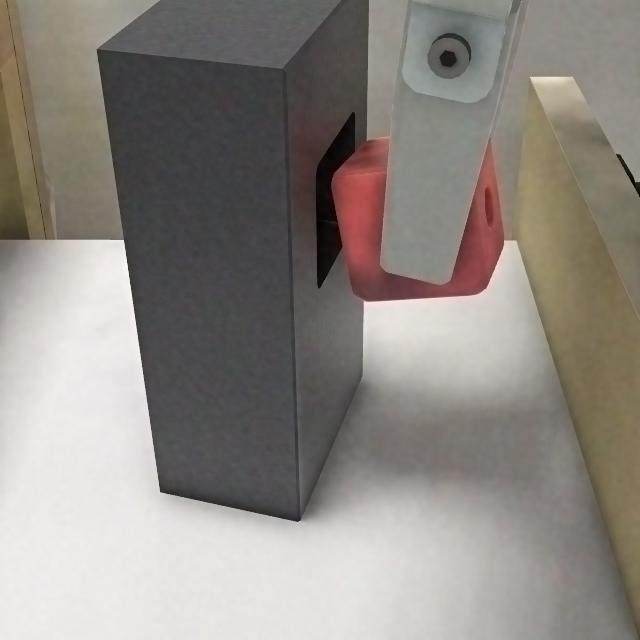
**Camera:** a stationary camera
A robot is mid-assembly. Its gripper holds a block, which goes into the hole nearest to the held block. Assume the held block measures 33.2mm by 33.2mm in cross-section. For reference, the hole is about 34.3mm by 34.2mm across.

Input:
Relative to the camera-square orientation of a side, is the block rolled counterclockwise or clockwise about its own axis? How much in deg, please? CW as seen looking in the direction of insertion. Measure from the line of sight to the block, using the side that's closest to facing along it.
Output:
Counterclockwise, 18 degrees
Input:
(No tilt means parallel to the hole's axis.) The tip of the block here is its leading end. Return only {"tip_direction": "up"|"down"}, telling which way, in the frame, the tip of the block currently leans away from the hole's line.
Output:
{"tip_direction": "down"}
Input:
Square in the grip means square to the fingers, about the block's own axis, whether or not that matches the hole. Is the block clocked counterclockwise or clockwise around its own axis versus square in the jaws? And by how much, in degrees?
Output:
Clockwise, 8 degrees
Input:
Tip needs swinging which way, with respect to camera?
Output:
Toward the camera.
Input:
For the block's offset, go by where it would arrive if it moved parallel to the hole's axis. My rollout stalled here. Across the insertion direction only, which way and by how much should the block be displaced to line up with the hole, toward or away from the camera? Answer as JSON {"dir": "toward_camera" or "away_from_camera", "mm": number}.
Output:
{"dir": "toward_camera", "mm": 1.6}
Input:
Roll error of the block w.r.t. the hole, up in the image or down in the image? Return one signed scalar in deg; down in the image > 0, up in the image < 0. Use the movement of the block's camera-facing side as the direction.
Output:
-10
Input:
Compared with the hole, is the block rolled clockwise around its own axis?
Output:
Yes
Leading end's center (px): (357, 219)
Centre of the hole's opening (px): (336, 199)
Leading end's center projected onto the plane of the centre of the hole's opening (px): (335, 216)
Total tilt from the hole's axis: 14 degrees
